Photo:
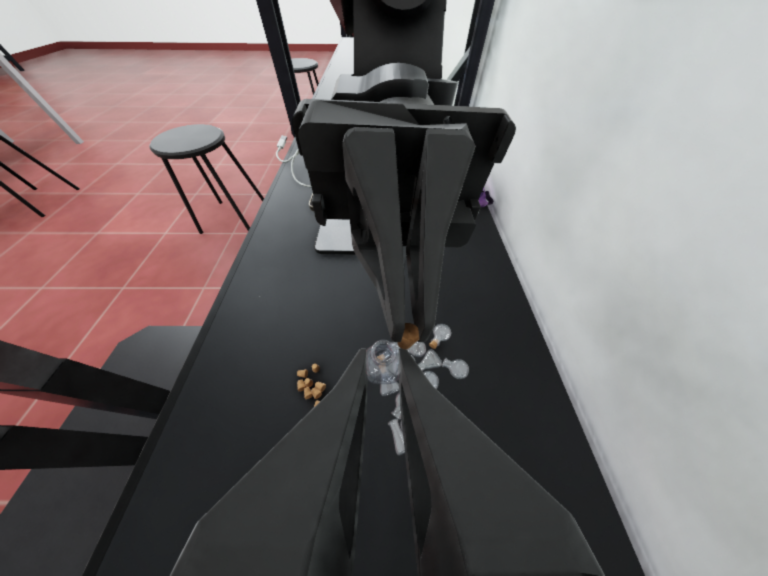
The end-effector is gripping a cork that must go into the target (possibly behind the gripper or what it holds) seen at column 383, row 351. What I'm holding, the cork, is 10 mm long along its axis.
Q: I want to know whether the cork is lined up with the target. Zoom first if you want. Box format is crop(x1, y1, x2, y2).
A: crop(340, 290, 440, 390)
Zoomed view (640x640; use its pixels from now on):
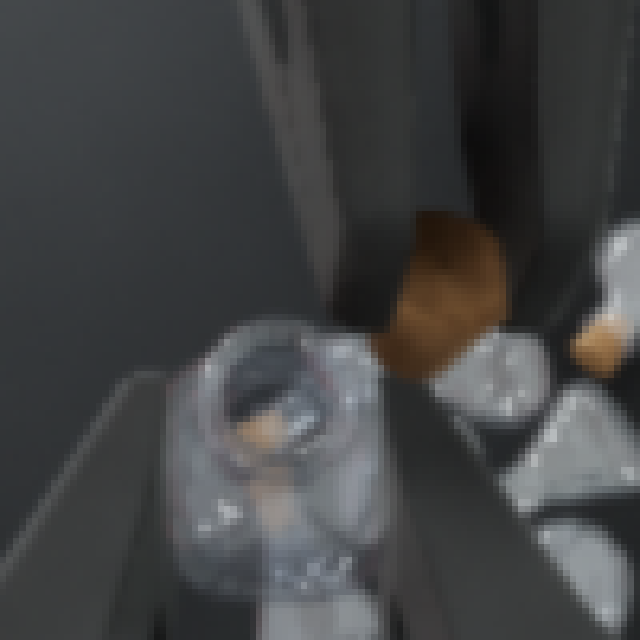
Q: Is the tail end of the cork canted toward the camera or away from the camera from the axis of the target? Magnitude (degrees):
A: away, 9 deg
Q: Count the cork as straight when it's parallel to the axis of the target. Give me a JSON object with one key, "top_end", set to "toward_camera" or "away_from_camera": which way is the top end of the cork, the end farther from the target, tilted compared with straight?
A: {"top_end": "away_from_camera"}
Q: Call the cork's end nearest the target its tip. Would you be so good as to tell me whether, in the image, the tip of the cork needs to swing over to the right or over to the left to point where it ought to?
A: It needs to swing 11° over to the right.
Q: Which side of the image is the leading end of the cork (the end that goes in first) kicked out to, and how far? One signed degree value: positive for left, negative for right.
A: 11°
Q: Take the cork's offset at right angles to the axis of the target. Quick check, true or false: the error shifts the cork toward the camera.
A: False
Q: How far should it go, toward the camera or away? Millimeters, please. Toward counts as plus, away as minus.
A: +3.1 mm
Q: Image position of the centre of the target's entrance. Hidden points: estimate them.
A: (278, 391)
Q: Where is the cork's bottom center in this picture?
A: (407, 346)
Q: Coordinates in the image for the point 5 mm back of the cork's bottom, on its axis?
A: (430, 305)
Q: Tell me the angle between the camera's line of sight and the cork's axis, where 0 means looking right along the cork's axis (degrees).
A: 34 deg
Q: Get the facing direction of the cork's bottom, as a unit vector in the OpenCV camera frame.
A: [-0.22, 0.66, 0.72]
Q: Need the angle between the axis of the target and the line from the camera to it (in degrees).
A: 21 deg
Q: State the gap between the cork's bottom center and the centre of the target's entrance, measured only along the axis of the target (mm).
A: 2.0 mm
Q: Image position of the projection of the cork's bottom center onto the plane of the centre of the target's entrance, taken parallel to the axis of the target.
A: (404, 359)
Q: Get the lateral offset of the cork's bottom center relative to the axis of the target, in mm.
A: 8.1 mm
